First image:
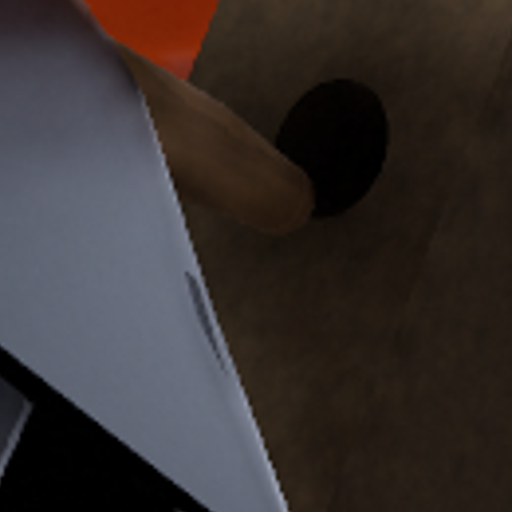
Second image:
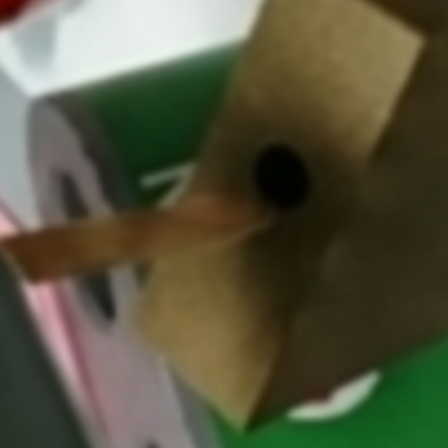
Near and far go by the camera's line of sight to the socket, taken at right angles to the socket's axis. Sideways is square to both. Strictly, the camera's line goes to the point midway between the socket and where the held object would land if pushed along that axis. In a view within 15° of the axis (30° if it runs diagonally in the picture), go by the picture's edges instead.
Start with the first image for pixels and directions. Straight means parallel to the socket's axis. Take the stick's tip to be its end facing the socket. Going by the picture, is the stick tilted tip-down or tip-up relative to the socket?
tip-down

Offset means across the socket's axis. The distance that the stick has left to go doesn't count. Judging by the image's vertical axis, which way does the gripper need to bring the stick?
Up

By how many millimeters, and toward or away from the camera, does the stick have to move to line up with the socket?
1 mm away from the camera.

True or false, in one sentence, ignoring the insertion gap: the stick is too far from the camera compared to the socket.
False, it is not too far from the camera.

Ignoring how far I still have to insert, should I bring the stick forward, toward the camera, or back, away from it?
I should bring it back.
